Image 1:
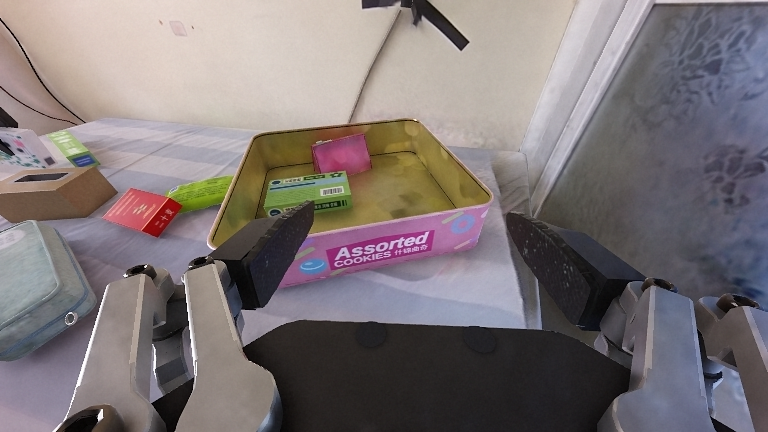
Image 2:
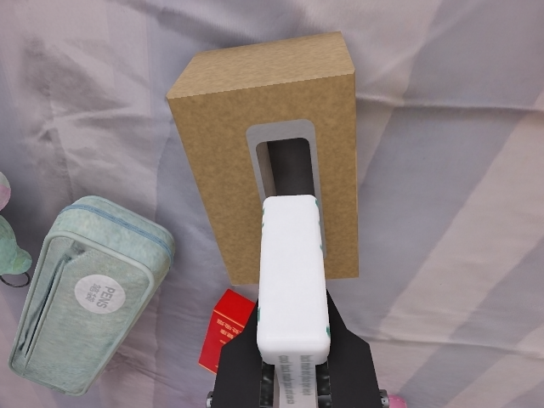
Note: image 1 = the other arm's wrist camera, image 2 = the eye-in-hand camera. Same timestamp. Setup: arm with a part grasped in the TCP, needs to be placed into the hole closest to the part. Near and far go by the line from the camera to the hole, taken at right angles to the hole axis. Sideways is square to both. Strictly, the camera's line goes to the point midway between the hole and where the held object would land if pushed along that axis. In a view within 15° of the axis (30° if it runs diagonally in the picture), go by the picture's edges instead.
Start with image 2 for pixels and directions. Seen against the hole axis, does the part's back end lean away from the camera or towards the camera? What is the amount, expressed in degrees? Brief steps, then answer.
If it were straight, the part would be seen about 45° from end-on
It's seen about 54° from end-on
Its back end leans 54 - 45 = 9° away from the camera, so its leading end points towards the camera
Final answer: 9 degrees away
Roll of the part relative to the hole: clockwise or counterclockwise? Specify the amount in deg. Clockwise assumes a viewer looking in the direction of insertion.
5 degrees clockwise
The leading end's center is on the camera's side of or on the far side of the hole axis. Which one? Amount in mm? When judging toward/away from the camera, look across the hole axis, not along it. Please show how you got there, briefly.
Image 2: leading end at (293, 244), hole at (291, 202)
Image 1: leading end at (31, 164), hole at (41, 177)
Let g be the gap along the axis, d the offset away from image 2's camera, and s the offset to the right in image 2
s ≈ 1.1 mm
In image 2 it looks 15.9 mm out along the axis: 0.62 g + 0.79 d = 15.9
In image 1 it looks 18.8 mm out along the axis: 0.96 g - 0.26 d + 0.14 s = 18.8
Solving: g = 20.5 mm, d = 4.0 mm
Final answer: 4.0 mm to the far side
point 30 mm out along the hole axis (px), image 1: (21, 158)
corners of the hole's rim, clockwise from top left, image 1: (12, 182), (26, 175), (69, 172), (57, 179)
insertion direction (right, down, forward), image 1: [0.02, 0.76, 0.65]
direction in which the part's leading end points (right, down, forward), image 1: [-0.14, 0.76, 0.63]
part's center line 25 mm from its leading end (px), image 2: (294, 304)
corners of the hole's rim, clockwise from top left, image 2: (254, 142), (308, 136), (320, 250), (277, 253)
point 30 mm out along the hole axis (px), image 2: (290, 254)
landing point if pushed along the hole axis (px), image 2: (293, 209)
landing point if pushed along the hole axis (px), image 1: (45, 177)
